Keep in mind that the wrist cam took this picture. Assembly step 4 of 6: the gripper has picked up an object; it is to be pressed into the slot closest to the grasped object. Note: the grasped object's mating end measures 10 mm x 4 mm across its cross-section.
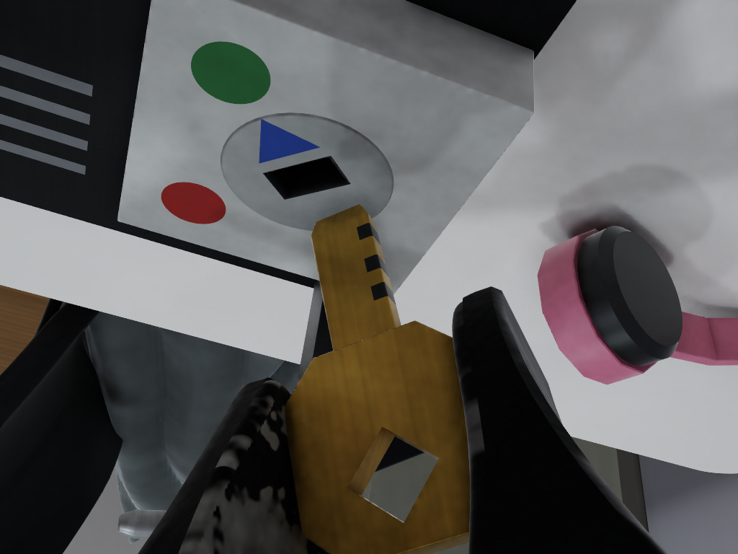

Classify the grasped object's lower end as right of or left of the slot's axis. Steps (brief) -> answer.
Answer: Leading end at (339, 215), slot at (306, 178)
Gap along the axis ≈ 9.4 mm
Pushed straight in, it lands at (347, 171)
Its miss has a component of 38.3 px right
Scale that way ≈ 5.89 px/mm
Offset = 38.3 / 5.89 = 6.5 mm
Final answer: right
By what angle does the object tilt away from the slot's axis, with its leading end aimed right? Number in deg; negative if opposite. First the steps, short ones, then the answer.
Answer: Leading end at (339, 215)
50 mm back along its center line: (409, 522)
If it were straight, that would be at (287, 524)
The difference has a component of 119.9 px right
At about 7.83 px/mm, that's 119.9 / 7.83 = 15.3 mm
Its tail end leans asin(15.3 / 50) = 18° that way, so its leading end points left
Final answer: -18
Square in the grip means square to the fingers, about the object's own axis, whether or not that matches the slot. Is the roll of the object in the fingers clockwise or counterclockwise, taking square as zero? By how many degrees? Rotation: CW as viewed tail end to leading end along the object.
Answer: clockwise, 4 degrees
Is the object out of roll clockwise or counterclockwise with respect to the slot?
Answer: clockwise
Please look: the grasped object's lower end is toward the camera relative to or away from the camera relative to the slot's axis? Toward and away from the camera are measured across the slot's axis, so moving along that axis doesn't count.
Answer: toward
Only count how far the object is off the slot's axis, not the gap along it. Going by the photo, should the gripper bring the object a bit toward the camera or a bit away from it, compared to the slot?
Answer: A bit away from the camera, 3.7 mm.
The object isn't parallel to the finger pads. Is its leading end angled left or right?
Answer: left
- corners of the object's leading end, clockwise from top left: (310, 220), (361, 199), (368, 209), (318, 229)
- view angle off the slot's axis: 50 degrees
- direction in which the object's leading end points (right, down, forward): [-0.20, -0.83, 0.52]
